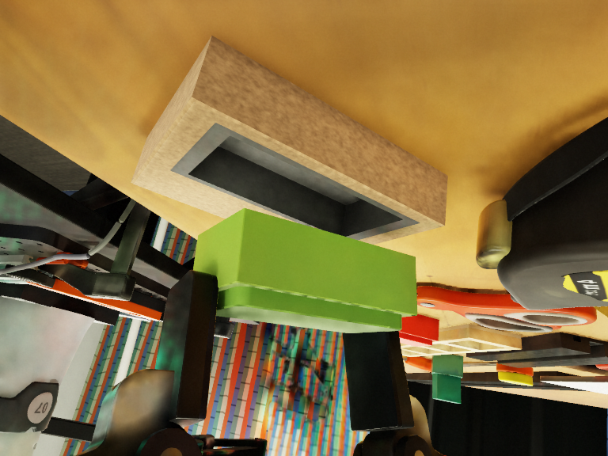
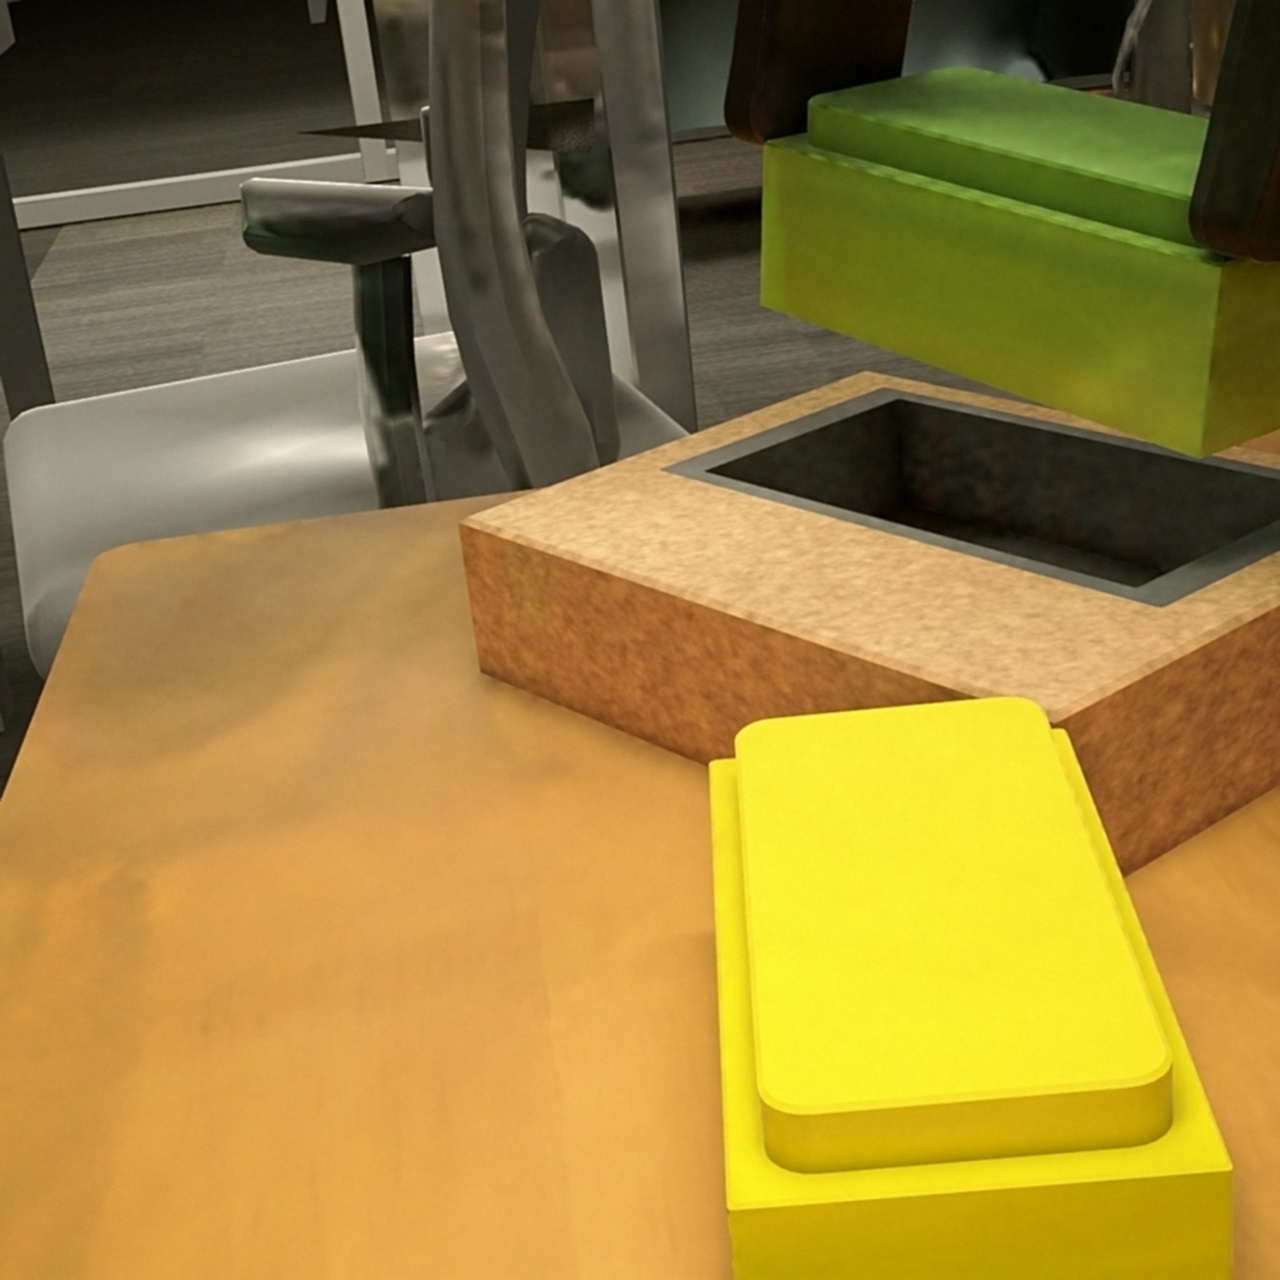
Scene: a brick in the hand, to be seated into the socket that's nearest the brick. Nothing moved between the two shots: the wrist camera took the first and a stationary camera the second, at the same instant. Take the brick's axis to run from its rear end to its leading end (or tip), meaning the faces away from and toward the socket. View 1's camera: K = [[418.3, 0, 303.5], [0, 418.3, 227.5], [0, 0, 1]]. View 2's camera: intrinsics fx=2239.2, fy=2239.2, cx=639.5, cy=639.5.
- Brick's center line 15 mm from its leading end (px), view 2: x=1069, y=211

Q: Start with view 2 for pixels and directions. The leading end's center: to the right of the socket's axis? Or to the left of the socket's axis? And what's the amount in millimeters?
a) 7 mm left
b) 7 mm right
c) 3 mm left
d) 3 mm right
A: b

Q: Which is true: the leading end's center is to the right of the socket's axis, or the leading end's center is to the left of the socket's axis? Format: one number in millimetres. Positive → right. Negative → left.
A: 7

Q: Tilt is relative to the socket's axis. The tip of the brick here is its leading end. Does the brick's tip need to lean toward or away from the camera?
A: It needs to lean toward the camera.

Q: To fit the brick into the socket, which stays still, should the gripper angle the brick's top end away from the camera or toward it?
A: Angle the top end 3 degrees away from the camera.
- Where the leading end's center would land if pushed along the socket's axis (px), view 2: x=1064, y=482
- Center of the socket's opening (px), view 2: x=1001, y=481

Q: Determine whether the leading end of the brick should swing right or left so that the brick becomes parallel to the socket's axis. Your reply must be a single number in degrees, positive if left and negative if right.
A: -6

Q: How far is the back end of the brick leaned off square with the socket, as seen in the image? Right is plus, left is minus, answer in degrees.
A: 6°
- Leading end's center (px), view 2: x=1059, y=344
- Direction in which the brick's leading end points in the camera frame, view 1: [0.06, -0.94, 0.33]
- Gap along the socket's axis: 16 mm
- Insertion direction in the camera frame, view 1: [0.17, -0.92, 0.36]
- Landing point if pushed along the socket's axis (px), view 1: x=318, y=201

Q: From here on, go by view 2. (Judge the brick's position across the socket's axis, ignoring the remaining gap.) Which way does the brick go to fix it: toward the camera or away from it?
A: Away from the camera, 2 mm.

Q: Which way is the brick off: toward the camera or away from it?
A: Toward the camera, 2 mm.
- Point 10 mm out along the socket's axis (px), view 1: x=291, y=224
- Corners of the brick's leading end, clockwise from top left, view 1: x=198, y=234, x=243, y=206, x=415, y=256, x=353, y=271

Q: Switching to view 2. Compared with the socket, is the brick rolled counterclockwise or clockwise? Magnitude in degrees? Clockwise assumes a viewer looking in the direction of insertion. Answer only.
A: 1° clockwise

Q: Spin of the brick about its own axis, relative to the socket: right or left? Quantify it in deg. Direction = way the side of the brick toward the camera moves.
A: 1° left
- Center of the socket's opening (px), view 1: x=297, y=197
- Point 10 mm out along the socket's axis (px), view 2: x=997, y=397
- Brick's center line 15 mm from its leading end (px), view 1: x=307, y=292
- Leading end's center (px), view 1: x=310, y=246

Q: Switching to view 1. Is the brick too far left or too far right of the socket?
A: right

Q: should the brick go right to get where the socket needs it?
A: no
